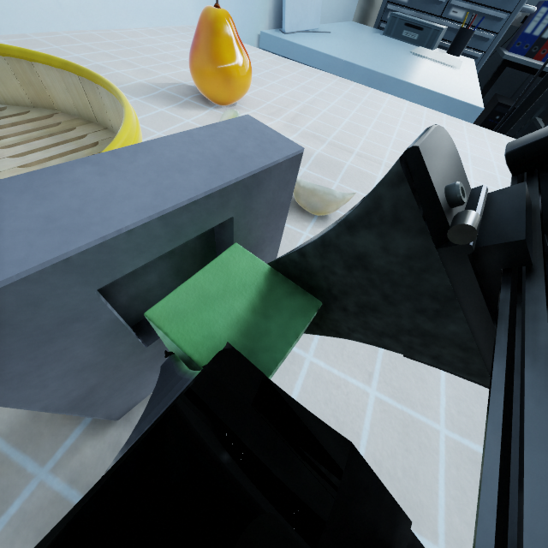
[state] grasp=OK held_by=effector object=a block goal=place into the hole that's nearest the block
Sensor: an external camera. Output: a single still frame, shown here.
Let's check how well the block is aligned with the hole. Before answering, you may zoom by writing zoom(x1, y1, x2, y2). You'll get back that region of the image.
zoom(60, 170, 370, 480)
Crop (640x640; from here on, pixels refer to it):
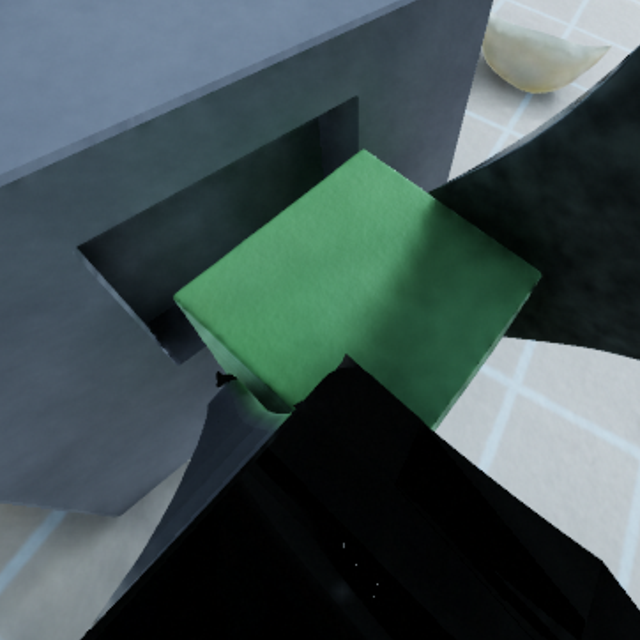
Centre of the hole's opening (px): (261,240)
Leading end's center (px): (292,268)
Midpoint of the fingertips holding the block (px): (349,339)
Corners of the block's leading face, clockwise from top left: (166,296), (363,146), (362,252), (228,378)
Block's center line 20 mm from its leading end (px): (382,342)
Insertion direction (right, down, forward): [-0.72, -0.62, 0.30]
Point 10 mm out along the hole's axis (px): (301,283)
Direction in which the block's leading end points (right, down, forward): [-0.79, -0.56, 0.26]
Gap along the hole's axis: 4 mm
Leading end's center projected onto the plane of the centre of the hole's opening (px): (278,254)
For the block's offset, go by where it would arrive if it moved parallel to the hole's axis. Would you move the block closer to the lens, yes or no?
Yes
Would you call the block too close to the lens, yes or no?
No
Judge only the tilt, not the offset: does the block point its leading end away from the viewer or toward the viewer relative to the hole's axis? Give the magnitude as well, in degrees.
Toward, 1 degree
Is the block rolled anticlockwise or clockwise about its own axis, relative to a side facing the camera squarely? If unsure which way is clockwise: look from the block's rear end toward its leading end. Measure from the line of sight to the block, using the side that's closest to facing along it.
Clockwise
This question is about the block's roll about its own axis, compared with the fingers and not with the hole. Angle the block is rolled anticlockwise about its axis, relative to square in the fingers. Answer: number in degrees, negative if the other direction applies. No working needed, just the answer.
1
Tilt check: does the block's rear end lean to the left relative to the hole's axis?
No
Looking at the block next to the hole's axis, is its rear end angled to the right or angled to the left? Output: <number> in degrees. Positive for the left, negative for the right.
-6
